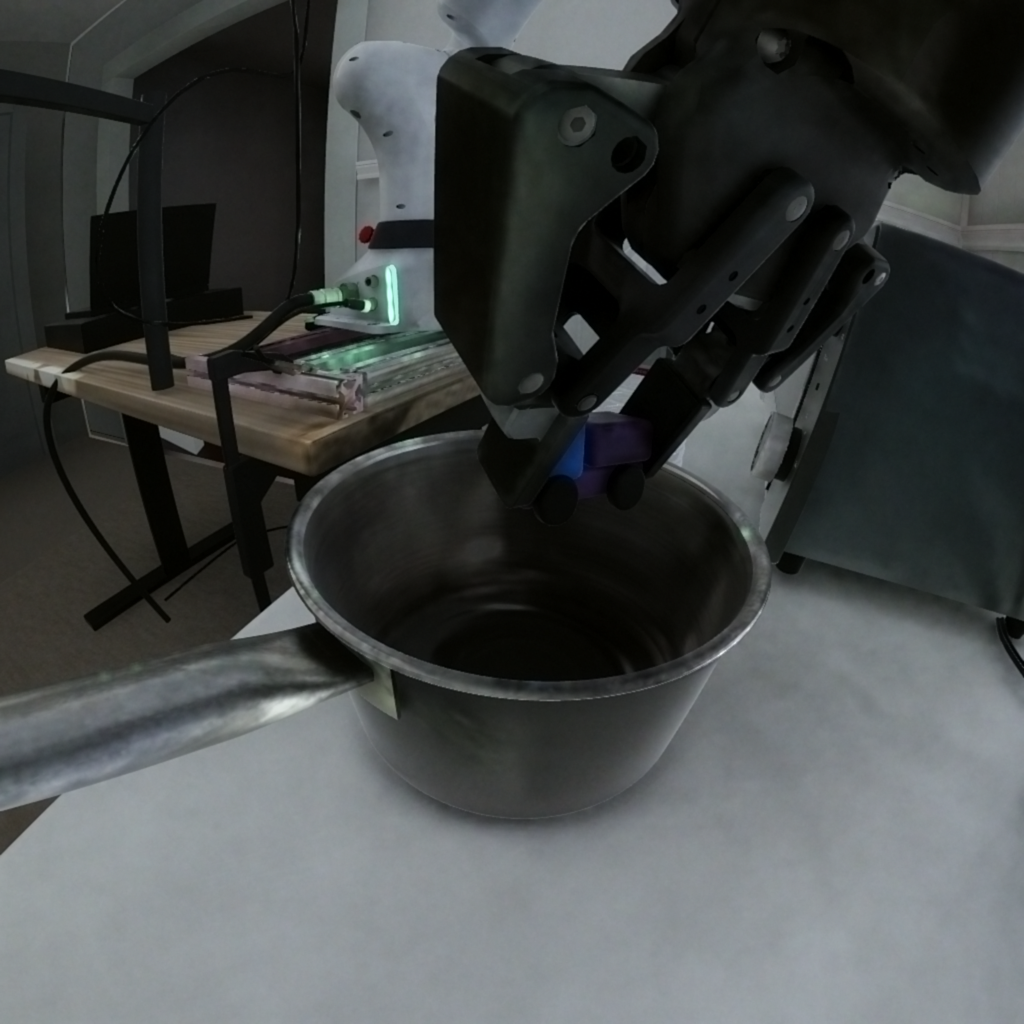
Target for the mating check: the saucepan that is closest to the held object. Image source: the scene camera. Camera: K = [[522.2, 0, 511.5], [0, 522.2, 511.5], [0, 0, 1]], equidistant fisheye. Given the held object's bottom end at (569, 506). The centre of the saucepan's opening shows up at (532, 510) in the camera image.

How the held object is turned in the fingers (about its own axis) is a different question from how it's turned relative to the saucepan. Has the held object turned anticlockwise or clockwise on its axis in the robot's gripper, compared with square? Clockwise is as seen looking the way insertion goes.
clockwise
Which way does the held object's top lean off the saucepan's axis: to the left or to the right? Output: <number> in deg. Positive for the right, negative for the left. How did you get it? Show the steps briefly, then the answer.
Lower end at (569, 506)
20 mm back along its center line: (573, 444)
If it were straight, that would be at (576, 447)
The difference has a component of 3.3 px to the left
At about 3.3 px/mm, that's 3.3 / 3.3 = 1.0 mm
Its top leans asin(1.0 / 20) = 3° that way, so its lower end points to the right
Answer: -3
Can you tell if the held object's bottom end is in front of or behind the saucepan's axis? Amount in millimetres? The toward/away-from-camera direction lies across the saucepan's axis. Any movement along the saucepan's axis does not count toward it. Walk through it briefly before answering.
Lower end at (569, 506), saucepan at (532, 510)
Gap along the axis ≈ 3.4 mm
Pushed straight in, it lands at (568, 515)
Its miss has a component of 1.4 px toward the viewer
Scale that way ≈ 1.49 px/mm
Offset = 1.4 / 1.49 = 0.9 mm
Answer: in front, 0.9 mm
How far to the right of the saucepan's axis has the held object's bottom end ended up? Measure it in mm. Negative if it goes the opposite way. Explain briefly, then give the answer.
Lower end at (569, 506), saucepan at (532, 510)
Gap along the axis ≈ 3.4 mm
Pushed straight in, it lands at (568, 515)
Its miss has a component of 36.4 px to the right
Scale that way ≈ 3.13 px/mm
Offset = 36.4 / 3.13 = 11.6 mm
Answer: 11.6
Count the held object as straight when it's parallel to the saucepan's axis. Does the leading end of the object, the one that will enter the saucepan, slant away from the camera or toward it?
toward
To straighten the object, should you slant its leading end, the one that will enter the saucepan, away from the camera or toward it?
away
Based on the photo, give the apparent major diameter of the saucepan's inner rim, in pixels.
459 px
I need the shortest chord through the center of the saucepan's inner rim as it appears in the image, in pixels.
245 px
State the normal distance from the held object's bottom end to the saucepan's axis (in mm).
11.7 mm
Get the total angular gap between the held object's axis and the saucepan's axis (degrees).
10 degrees
